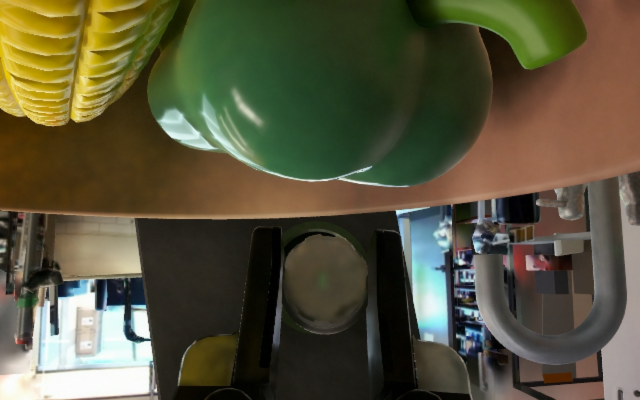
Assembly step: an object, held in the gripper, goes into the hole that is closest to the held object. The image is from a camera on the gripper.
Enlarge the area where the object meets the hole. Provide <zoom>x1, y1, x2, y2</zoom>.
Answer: <zoom>240, 180, 460, 400</zoom>
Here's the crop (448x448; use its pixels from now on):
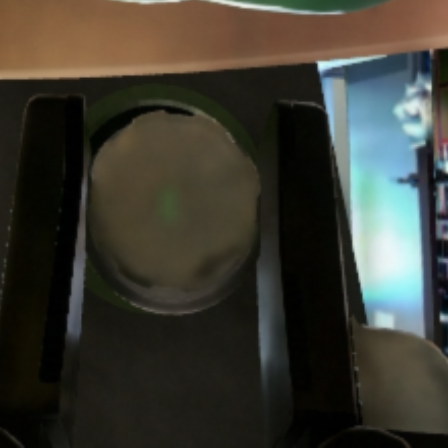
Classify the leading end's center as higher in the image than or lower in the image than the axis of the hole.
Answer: lower
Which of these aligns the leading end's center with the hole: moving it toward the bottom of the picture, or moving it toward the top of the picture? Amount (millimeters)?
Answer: 2 mm up
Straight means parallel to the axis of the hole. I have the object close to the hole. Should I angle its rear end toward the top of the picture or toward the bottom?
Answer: Bottom
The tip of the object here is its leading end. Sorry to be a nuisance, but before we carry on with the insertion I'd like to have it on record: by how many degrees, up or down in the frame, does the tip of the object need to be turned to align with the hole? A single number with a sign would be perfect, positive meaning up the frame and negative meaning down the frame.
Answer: +6°
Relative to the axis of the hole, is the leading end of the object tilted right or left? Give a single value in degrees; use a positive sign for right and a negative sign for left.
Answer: 1
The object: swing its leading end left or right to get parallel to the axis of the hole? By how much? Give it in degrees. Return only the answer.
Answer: 1 degree left
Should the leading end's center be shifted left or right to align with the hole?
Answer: left
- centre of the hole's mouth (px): (157, 197)
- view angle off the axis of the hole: 2 degrees
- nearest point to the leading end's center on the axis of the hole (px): (157, 200)
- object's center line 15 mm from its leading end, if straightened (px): (174, 222)
